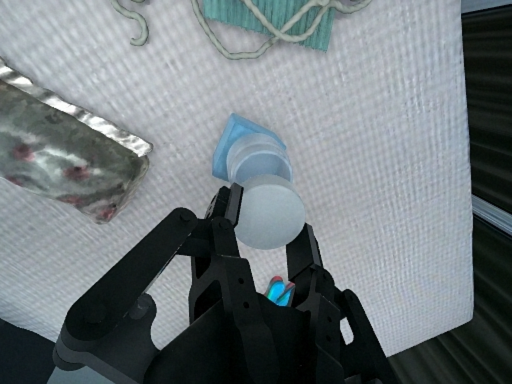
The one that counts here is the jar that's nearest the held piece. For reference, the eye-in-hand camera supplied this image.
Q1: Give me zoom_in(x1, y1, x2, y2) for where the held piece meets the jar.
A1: zoom_in(160, 110, 340, 290)
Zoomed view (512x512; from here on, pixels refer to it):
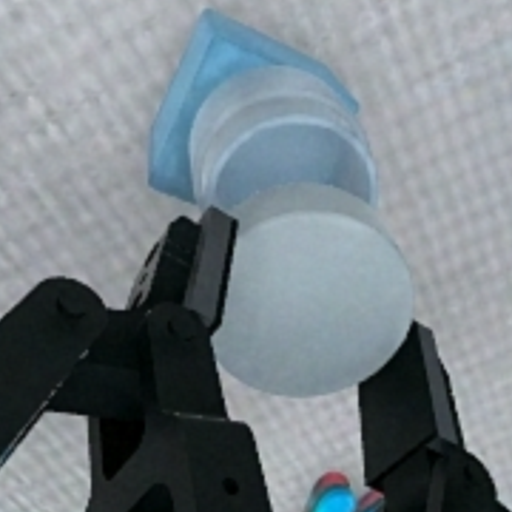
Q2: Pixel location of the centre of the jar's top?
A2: (293, 200)
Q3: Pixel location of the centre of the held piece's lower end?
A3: (299, 273)
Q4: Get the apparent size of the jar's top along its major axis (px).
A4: 178
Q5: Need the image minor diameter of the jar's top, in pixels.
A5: 158
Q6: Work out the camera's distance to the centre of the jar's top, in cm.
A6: 17.4 cm
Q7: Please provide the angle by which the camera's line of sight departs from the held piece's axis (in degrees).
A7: 30
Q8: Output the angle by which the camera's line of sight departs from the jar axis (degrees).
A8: 27
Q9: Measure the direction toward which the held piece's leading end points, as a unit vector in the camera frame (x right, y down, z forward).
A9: [-0.07, -0.43, 0.90]
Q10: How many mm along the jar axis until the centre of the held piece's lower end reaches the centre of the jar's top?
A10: 9.8 mm
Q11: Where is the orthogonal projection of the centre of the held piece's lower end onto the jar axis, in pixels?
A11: (300, 217)
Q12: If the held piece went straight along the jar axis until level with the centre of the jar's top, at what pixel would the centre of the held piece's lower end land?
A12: (293, 255)
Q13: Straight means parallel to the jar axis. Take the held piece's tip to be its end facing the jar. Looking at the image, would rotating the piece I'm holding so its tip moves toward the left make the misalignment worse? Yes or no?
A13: No
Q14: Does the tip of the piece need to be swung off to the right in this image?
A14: No.
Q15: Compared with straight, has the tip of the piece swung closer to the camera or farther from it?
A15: farther
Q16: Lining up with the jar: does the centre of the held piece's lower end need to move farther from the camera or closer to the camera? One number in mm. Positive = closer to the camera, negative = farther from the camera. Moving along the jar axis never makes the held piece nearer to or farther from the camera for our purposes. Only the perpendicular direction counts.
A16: 15.1
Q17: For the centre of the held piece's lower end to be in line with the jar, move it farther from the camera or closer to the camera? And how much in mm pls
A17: 15.1 mm closer
